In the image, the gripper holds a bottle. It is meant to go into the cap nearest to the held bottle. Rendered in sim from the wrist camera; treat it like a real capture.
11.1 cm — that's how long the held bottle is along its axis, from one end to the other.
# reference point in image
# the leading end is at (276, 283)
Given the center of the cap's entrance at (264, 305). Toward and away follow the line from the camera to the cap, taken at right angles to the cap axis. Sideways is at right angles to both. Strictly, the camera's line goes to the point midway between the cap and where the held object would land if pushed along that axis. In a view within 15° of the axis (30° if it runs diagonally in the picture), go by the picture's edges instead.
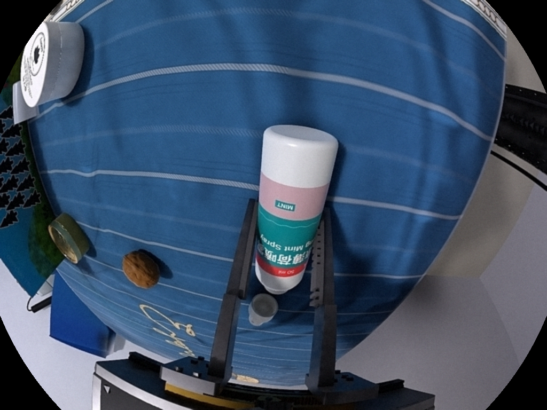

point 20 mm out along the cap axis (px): (271, 294)
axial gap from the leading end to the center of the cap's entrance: 35.2 mm
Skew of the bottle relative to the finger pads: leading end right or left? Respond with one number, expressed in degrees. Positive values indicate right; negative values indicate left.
0
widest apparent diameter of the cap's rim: 25 px
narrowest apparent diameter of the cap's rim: 20 px
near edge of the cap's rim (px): (259, 314)
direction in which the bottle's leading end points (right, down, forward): [-0.09, 0.83, 0.55]
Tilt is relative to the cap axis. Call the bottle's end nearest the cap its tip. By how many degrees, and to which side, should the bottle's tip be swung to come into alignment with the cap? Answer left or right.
11 degrees, left
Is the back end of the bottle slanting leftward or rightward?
It slants leftward.
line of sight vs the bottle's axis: 35°
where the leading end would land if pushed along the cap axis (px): (265, 303)
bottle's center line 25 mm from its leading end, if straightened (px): (288, 263)
